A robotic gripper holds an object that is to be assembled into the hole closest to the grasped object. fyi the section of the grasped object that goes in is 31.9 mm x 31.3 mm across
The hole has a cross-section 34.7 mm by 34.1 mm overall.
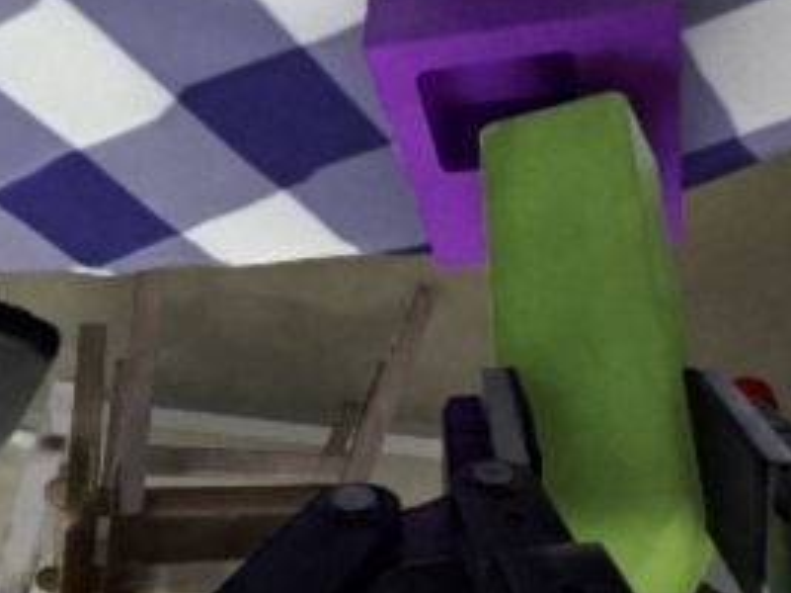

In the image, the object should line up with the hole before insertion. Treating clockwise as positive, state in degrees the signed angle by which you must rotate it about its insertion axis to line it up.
+13°
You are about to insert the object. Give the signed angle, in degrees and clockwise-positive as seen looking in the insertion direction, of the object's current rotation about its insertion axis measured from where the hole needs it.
-13°
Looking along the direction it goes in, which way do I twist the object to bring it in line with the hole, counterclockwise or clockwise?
Twist it 13° clockwise.
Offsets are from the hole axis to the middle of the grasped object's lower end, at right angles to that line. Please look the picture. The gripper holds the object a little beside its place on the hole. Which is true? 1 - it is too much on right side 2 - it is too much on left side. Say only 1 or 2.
1
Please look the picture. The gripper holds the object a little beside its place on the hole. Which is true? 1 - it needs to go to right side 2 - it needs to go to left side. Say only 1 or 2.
2
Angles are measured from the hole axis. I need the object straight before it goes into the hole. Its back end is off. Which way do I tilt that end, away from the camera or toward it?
Toward the camera.
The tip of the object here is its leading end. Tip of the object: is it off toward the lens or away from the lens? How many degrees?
Toward the lens, 11°
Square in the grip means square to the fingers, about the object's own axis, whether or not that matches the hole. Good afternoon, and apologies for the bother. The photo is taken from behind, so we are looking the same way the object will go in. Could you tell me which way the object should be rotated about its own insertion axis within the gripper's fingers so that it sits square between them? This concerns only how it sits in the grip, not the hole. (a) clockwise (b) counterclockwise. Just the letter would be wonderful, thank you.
a
